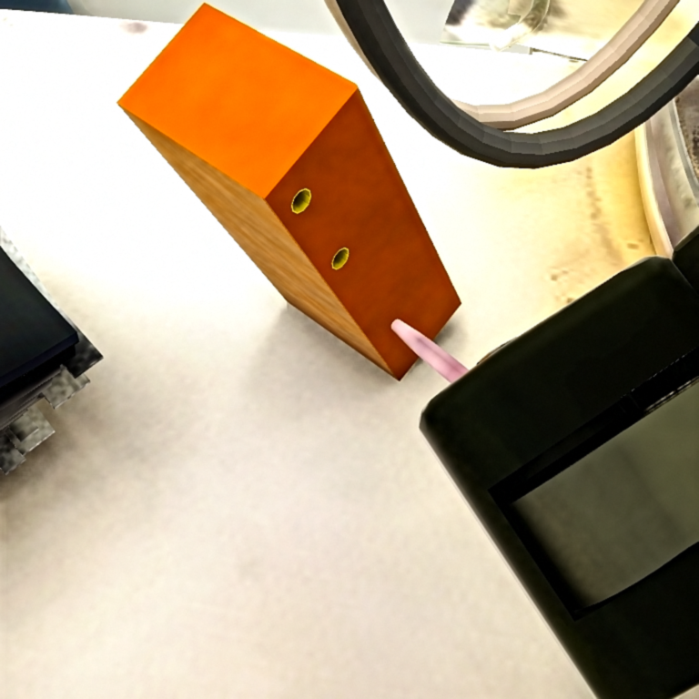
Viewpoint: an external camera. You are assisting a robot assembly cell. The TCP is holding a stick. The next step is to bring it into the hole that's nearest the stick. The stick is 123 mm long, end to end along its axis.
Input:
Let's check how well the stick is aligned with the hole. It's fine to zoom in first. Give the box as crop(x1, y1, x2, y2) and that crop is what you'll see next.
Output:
crop(240, 160, 530, 450)
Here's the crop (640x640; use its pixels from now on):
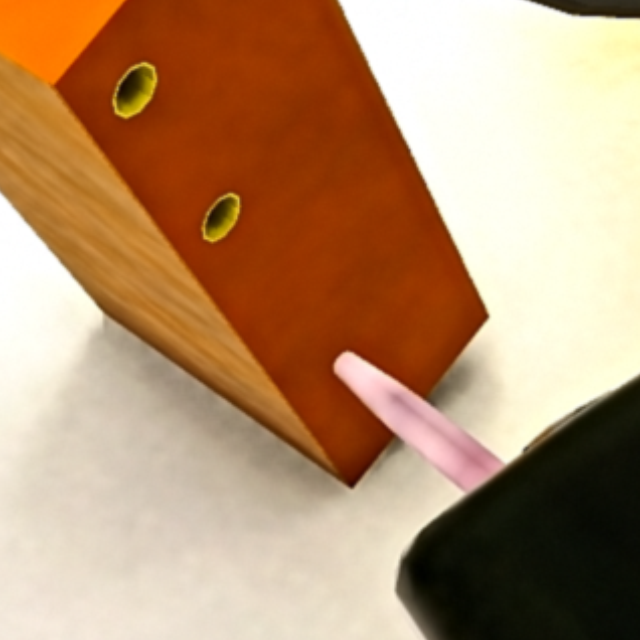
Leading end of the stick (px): (343, 362)
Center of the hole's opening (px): (221, 217)
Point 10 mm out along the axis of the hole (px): (293, 265)
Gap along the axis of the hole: 21.9 mm
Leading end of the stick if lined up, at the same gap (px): (383, 324)
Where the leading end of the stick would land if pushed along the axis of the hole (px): (182, 253)

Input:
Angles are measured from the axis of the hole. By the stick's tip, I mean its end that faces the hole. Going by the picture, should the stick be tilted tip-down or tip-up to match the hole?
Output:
tip-down

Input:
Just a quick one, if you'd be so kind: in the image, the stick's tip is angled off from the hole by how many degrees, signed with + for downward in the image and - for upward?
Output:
-4°

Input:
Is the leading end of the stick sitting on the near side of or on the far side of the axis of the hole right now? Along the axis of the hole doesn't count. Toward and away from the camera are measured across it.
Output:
Near side

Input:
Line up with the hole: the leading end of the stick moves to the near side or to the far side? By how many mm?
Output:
Far side, 2.5 mm

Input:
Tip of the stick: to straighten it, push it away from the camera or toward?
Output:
Toward

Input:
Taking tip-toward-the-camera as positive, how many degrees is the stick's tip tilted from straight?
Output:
-9 degrees

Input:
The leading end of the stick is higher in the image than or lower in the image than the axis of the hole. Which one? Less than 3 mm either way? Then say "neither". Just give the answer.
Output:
Lower
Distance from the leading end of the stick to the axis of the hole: 5.8 mm
